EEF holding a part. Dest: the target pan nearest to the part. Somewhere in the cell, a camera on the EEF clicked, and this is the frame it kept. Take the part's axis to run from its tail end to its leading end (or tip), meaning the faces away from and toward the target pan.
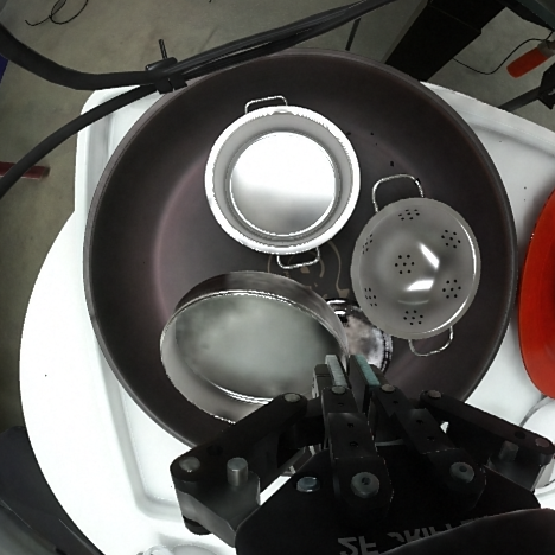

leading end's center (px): (257, 345)
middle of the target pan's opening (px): (309, 285)
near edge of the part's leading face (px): (251, 270)
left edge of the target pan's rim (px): (90, 286)
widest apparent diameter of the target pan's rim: 424 px
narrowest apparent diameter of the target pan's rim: 415 px
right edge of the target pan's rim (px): (510, 296)
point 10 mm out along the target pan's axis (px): (310, 288)
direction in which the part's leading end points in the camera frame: [0.07, -0.62, 0.78]
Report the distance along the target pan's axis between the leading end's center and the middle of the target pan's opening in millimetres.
Can't tell exactly from nearly end-on: about 12 to 32 mm. A look from the side would help.
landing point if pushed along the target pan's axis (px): (261, 329)
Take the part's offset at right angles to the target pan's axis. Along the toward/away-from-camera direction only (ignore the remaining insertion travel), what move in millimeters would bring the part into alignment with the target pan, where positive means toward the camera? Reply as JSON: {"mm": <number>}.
{"mm": 28.6}
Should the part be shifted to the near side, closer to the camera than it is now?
Yes
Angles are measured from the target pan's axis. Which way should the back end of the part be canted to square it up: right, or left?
It should be canted right.
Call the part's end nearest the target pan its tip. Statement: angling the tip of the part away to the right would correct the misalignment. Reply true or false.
false
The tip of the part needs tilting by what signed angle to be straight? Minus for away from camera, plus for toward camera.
-20.3°
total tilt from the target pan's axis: 20.7°
